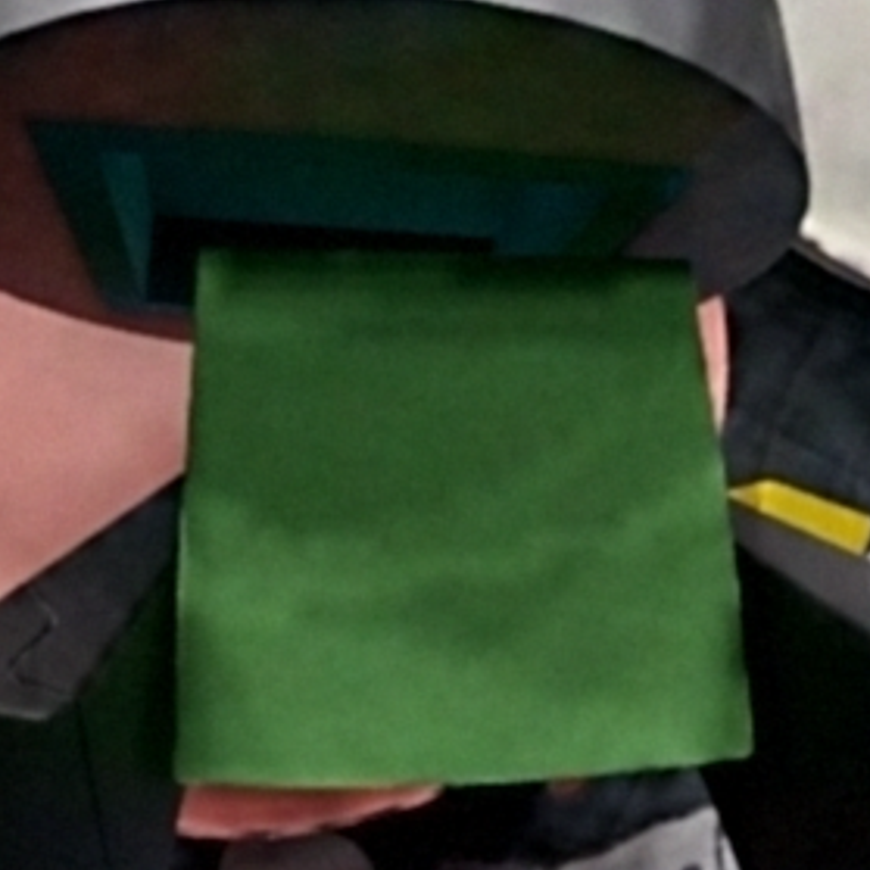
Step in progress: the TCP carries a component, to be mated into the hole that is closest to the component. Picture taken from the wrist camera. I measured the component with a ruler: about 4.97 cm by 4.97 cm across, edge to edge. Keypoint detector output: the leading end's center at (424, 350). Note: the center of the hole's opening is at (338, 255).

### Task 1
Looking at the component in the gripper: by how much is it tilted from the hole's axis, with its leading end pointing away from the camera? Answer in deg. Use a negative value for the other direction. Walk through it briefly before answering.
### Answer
If it were straight, the component would be seen about 76° from end-on
It's seen about 67° from end-on
Its tail end leans 76 - 67 = 9° toward the camera, so its leading end points away from the camera
Answer: 9

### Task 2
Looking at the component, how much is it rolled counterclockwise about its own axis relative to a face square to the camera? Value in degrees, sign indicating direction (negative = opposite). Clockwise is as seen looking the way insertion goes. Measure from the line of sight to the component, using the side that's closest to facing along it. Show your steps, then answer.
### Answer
Across its leading end, its midline runs from (217, 346) to (622, 351)
Square to the camera, that would run from (220, 356) to (628, 340)
So it's rolled about 8° clockwise
Answer: -8

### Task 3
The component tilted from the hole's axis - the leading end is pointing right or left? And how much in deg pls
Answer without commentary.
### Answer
left, 2 degrees

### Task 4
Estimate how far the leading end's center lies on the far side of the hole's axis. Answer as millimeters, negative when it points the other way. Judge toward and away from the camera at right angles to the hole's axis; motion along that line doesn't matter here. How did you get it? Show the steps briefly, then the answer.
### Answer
Leading end at (424, 350), hole at (338, 255)
Gap along the axis ≈ 10.1 mm
Pushed straight in, it lands at (425, 269)
Its miss has a component of 12.3 px away from the camera
Scale that way ≈ 2.67 px/mm
Offset = 12.3 / 2.67 = 4.6 mm
Answer: 4.6

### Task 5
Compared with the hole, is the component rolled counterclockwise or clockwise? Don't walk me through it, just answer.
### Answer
counterclockwise

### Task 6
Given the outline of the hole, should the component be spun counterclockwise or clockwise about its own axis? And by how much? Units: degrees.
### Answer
clockwise, 3 degrees

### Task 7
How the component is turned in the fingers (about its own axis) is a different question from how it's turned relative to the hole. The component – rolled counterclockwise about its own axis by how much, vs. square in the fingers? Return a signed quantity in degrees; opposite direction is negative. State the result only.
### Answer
0
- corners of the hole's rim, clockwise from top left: (97, 151), (617, 189), (494, 322), (144, 302)
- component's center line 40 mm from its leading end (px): (436, 688)
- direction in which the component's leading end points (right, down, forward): [-0.02, -0.88, 0.48]
